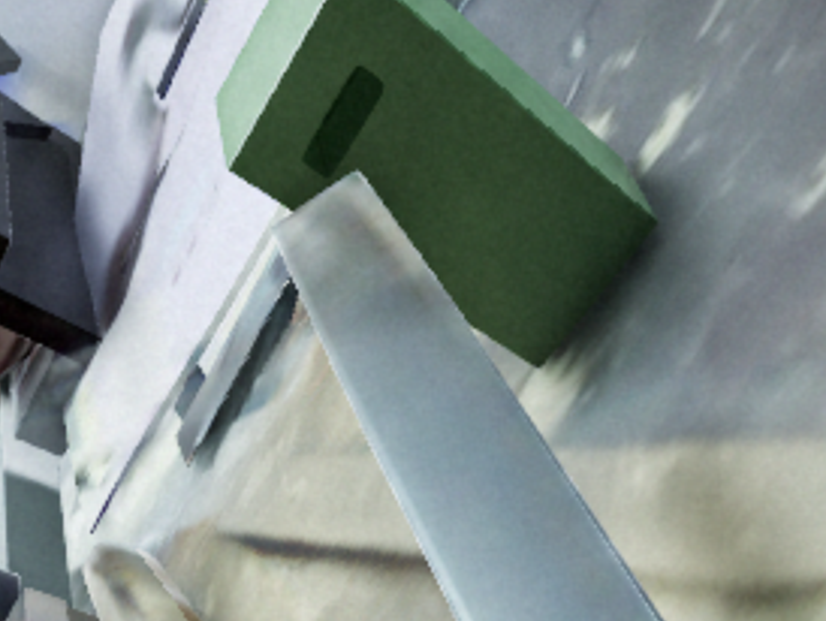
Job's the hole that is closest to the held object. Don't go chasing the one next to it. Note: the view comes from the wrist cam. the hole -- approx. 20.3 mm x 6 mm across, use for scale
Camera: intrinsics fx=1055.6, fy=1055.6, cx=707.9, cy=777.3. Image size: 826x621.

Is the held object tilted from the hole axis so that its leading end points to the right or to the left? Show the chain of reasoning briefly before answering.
Leading end at (321, 209)
50 mm back along its center line: (406, 358)
If it were straight, that would be at (364, 385)
The difference has a component of 47.0 px to the right
At about 7.22 px/mm, that's 47.0 / 7.22 = 6.5 mm
Its back end leans asin(6.5 / 50) = 7° that way, so its leading end points to the left
Answer: Left
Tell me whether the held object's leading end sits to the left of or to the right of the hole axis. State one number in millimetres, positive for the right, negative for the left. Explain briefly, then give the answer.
Leading end at (321, 209), hole at (342, 123)
Gap along the axis ≈ 24.5 mm
Pushed straight in, it lands at (304, 141)
Its miss has a component of 42.4 px to the left
Scale that way ≈ 5.72 px/mm
Offset = 42.4 / 5.72 = 7.4 mm
Answer: -7.4
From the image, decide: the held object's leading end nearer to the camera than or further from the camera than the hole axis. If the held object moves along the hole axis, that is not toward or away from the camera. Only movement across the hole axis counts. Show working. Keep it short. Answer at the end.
Leading end at (321, 209), hole at (342, 123)
Gap along the axis ≈ 24.5 mm
Pushed straight in, it lands at (304, 141)
Its miss has a component of 13.0 px further from the camera
Scale that way ≈ 6.18 px/mm
Offset = 13.0 / 6.18 = 2.1 mm
Answer: Further
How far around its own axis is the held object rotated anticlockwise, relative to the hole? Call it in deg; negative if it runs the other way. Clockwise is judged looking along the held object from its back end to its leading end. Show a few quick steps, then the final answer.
Across its leading end, its midline runs from (276, 239) to (366, 179)
Matched to the hole, that would run from (295, 256) to (348, 161)
So it's rolled about 25° clockwise
Answer: -25
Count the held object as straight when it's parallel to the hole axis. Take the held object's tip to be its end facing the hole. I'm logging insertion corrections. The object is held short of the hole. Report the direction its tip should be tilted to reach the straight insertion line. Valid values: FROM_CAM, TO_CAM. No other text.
TO_CAM
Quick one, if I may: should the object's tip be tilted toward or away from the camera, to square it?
Toward
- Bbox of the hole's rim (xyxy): [298, 61, 388, 181]
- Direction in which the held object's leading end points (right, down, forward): [-0.44, -0.71, 0.54]
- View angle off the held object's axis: 24°
